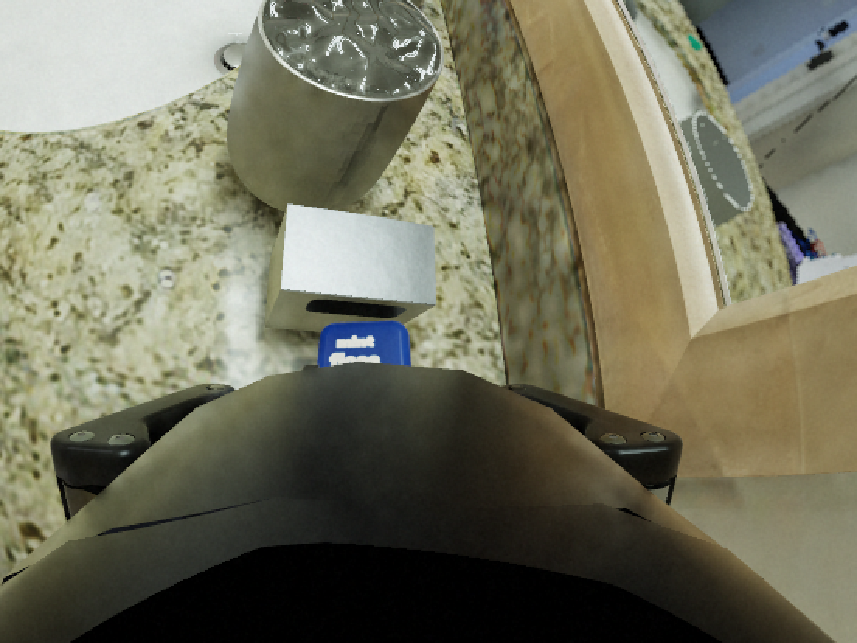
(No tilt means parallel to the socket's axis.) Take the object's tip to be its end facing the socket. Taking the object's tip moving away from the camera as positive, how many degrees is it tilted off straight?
14°

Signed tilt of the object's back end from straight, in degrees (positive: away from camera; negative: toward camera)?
-14°

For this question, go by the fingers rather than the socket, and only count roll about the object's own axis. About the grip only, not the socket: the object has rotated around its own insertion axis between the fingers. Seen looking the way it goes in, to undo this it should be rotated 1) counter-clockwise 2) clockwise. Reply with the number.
2

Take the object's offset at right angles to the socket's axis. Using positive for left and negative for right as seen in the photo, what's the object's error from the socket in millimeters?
-4.2 mm

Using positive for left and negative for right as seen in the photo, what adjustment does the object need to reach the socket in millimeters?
+4.2 mm

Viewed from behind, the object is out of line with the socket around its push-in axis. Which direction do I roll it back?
Clockwise

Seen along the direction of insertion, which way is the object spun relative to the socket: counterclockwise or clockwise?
It's spun counterclockwise.
